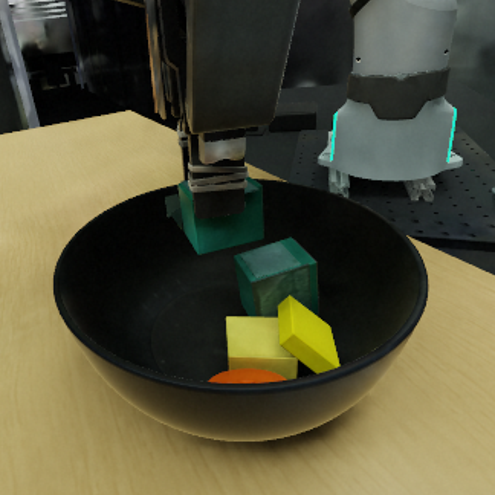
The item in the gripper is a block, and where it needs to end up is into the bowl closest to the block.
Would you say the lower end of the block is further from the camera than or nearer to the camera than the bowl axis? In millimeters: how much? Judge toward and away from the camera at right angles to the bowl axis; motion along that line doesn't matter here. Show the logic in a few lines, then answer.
Leading end at [221, 236], bowl at [221, 240]
Gap along the axis ≈ 3.0 mm
Pushed straight in, it lands at [221, 241]
Its miss has a component of 0.5 px nearer to the camera
Scale that way ≈ 1.03 px/mm
Offset = 0.5 / 1.03 = 0.5 mm
Answer: nearer, 0.5 mm
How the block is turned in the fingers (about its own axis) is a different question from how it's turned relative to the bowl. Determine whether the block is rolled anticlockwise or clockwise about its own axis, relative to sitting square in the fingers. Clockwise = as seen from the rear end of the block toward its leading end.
anticlockwise
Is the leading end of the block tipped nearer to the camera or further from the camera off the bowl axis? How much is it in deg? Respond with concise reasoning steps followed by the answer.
If it were straight, the block would be seen about 59° from end-on
It's seen about 60° from end-on
Its rear end leans 60 - 59 = 1° further from the camera, so its leading end points nearer to the camera
Answer: nearer, 1 degree
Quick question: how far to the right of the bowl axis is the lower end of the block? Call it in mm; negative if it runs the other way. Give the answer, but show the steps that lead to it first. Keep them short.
Leading end at [221, 236], bowl at [221, 240]
Gap along the axis ≈ 3.0 mm
Pushed straight in, it lands at [221, 241]
Its miss has a component of 0.4 px to the left
Scale that way ≈ 1.98 px/mm
Offset = 0.4 / 1.98 = 0.2 mm
Answer: -0.2
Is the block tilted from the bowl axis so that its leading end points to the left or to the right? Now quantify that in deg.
right, 2 degrees
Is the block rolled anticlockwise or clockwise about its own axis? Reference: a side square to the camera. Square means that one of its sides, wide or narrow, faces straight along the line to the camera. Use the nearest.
anticlockwise
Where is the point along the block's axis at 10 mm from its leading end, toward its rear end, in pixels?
[219, 218]
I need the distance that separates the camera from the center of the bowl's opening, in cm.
18.9 cm
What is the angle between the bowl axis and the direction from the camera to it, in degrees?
59 degrees
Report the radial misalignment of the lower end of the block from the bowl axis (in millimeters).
0.5 mm
